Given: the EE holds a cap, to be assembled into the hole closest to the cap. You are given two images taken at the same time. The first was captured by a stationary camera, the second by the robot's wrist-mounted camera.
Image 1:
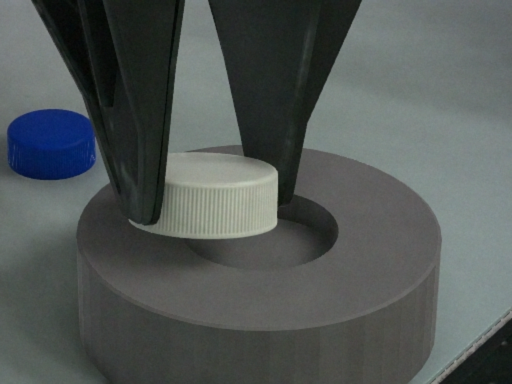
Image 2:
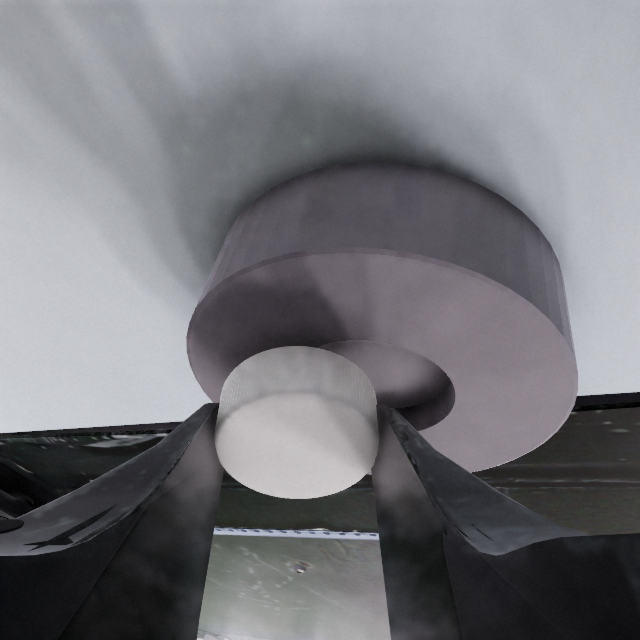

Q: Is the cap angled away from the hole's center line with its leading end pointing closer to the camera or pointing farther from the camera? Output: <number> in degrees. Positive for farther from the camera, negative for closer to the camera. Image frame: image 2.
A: 14
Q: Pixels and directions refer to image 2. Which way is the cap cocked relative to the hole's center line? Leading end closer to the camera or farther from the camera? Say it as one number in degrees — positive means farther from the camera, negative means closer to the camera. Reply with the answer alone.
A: 14
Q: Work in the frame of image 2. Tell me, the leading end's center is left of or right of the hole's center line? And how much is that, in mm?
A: Left, 19.0 mm
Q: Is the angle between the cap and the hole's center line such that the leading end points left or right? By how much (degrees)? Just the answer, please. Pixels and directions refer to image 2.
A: Left, 9°
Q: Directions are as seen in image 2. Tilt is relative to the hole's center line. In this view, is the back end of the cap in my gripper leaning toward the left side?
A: No
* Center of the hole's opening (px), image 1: (259, 228)
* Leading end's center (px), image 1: (202, 220)
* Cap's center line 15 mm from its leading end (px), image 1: (204, 169)
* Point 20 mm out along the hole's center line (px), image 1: (260, 169)
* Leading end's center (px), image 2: (298, 405)
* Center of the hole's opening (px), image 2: (370, 392)
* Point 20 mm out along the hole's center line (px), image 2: (361, 456)
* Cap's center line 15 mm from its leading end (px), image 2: (296, 448)
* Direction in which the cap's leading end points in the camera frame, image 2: [0.00, -0.60, 0.80]
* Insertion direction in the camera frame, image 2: [0.17, -0.75, 0.64]
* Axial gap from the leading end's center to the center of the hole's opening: 8.1 mm
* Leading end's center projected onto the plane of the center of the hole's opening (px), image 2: (304, 381)
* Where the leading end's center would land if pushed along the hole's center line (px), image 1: (202, 244)
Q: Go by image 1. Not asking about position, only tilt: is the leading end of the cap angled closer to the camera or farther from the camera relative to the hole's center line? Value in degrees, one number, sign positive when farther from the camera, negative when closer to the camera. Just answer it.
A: -16
